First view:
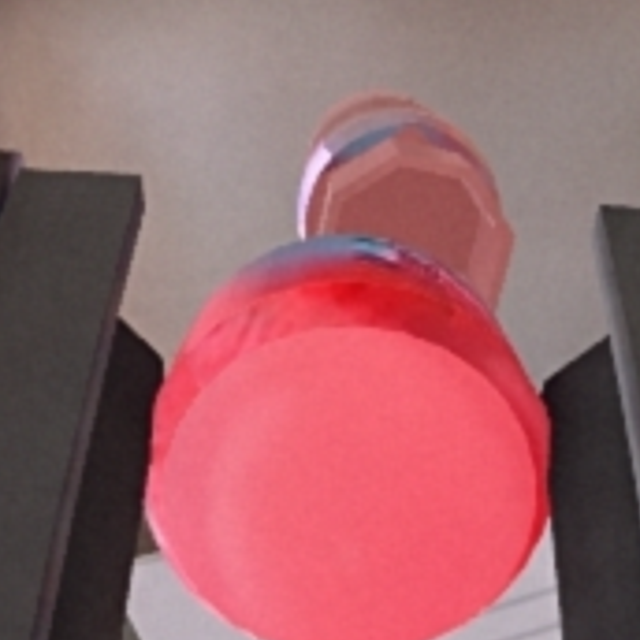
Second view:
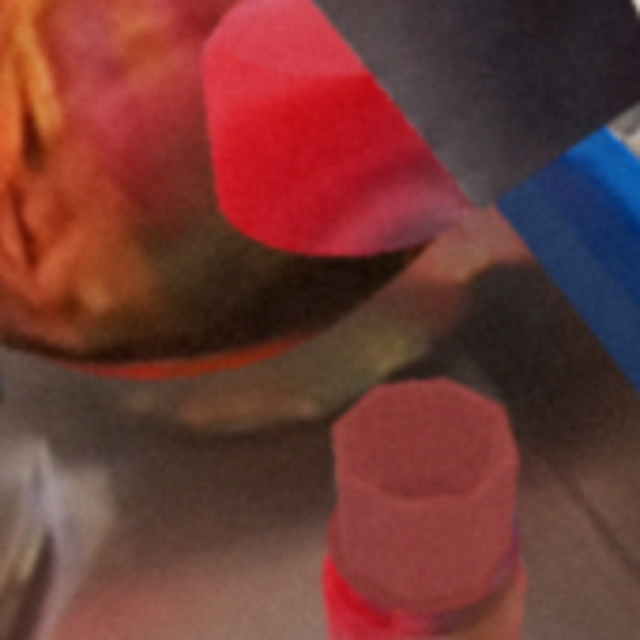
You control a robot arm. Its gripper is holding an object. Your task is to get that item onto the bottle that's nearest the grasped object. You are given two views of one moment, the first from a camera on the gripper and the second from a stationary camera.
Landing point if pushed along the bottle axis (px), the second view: (360,407)
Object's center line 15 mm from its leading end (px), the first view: (348,478)
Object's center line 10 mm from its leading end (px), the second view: (347,101)
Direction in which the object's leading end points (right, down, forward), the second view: [-0.04, 0.62, 0.78]
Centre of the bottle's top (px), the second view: (424,440)
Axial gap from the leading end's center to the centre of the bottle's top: 34.1 mm
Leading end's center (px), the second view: (351,181)
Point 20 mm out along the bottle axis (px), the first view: (432,297)
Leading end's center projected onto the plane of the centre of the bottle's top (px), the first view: (341,298)
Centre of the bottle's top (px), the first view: (415,253)

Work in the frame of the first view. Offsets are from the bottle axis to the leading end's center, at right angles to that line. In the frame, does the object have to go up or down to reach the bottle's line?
It has to go up in the frame.

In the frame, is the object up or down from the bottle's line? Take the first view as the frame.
It's down from the line in the frame.
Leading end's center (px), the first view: (346,401)
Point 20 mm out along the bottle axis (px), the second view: (425,315)
